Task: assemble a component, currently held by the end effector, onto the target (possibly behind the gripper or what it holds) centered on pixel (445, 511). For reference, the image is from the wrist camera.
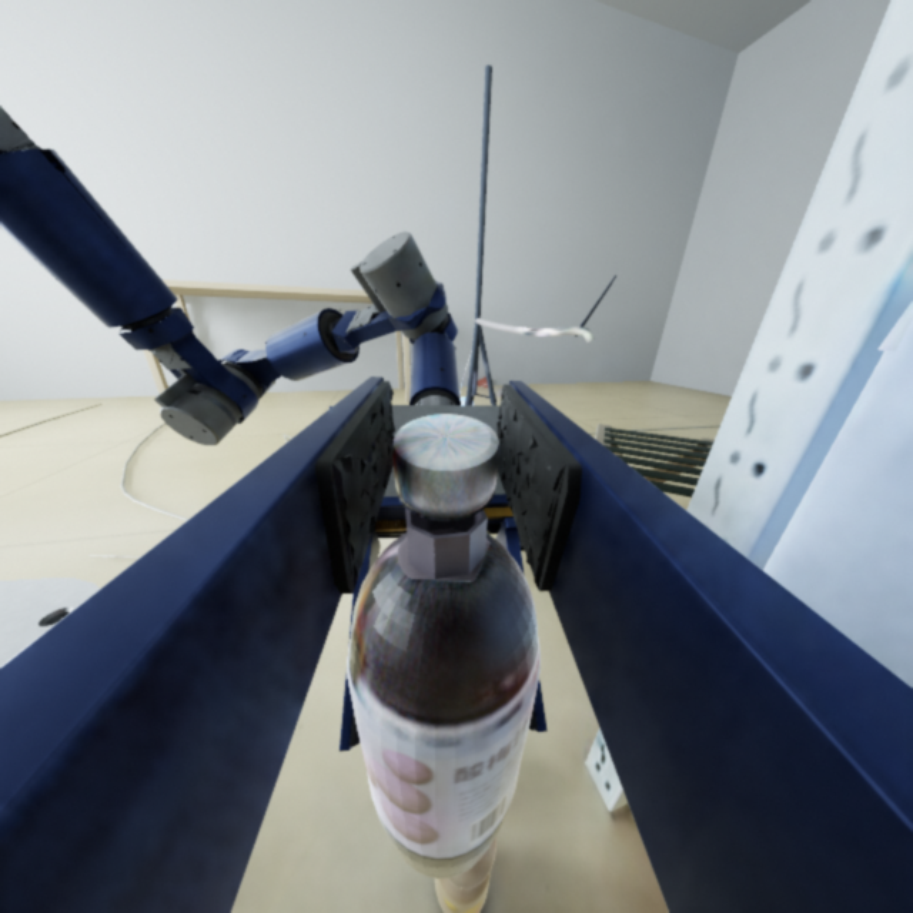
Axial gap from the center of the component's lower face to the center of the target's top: 6.8 mm
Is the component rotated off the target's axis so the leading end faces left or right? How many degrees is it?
0°
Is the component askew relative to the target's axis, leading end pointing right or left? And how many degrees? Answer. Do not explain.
0°
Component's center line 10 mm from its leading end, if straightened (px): (446, 455)
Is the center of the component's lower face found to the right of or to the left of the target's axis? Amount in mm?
Right, 0.2 mm
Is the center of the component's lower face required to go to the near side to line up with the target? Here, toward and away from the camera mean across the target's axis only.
Yes
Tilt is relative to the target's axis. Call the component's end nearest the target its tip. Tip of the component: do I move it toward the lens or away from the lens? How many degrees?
Toward the lens, 12°
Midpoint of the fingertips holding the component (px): (446, 423)
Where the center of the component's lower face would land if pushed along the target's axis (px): (445, 502)
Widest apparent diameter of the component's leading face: 99 px
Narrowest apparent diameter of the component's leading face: 65 px
